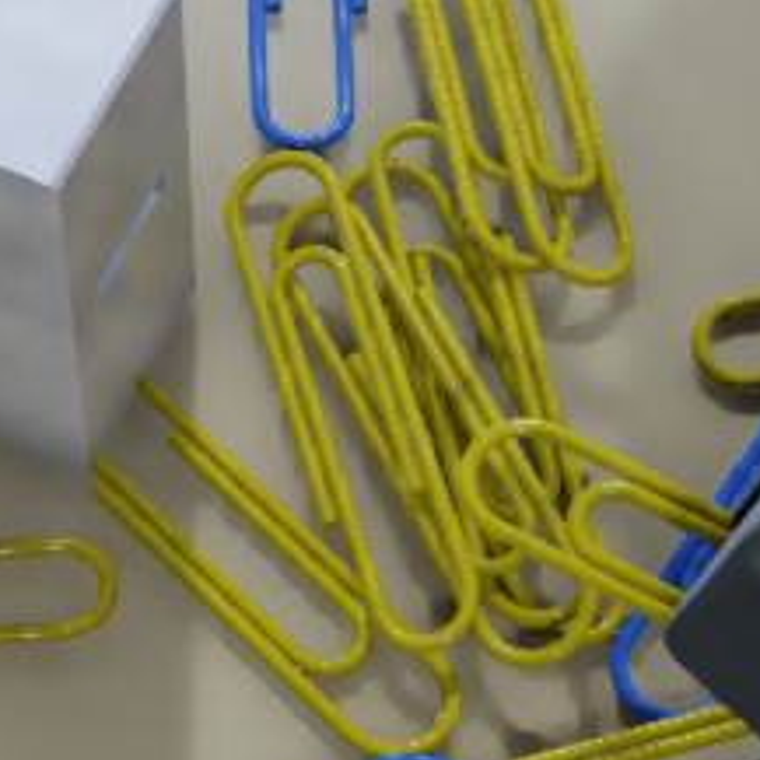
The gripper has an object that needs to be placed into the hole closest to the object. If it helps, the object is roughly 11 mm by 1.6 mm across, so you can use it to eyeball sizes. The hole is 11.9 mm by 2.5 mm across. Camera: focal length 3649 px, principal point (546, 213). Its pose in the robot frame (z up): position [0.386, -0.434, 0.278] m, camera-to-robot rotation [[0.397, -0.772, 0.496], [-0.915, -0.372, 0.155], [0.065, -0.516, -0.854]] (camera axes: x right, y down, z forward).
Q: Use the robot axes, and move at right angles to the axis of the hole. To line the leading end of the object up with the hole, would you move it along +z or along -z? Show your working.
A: Move toward the bottom of the picture ≈ -5.6 mm, along [-0.89, 0.00, -0.45]
Move to the far side ≈ -1.6 mm, along [0.45, 0.00, -0.89]
z: -5.6 × -0.45 + -1.6 × -0.89 = 3.9 mm
Answer: +z

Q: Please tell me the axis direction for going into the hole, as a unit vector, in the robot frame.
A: [0.00, 1.00, 0.00]

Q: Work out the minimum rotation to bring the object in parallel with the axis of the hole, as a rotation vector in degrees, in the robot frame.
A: [1, 0, 5]

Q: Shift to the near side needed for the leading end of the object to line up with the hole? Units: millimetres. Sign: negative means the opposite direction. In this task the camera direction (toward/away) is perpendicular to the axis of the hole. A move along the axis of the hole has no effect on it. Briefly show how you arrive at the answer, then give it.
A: Leading end at (466, 450), hole at (131, 235)
Gap along the axis ≈ 31.5 mm
Pushed straight in, it lands at (109, 301)
Its miss has a component of 5.1 px to the far side
Scale that way ≈ 3.19 px/mm
Offset = 5.1 / 3.19 = 1.6 mm
Answer: 1.6

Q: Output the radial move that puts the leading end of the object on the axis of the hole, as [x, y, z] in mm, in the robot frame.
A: [4.3, 0.0, 3.9]

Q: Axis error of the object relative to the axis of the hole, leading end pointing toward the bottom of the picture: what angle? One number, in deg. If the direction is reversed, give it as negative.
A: -4

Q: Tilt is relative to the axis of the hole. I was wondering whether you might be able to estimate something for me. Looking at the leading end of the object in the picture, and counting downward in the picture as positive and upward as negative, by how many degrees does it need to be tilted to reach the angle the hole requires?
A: +4°

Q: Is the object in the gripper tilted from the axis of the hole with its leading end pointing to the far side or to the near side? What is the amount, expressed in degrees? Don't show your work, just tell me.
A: Far side, 3°

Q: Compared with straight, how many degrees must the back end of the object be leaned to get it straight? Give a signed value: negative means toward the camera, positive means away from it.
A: +3°

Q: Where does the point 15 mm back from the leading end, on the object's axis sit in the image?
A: (634, 535)

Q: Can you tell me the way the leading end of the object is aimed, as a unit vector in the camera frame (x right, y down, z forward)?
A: [-0.88, -0.43, 0.21]

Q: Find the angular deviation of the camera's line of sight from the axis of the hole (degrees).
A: 75°

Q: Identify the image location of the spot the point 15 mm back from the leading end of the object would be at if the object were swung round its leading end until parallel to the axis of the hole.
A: (641, 523)
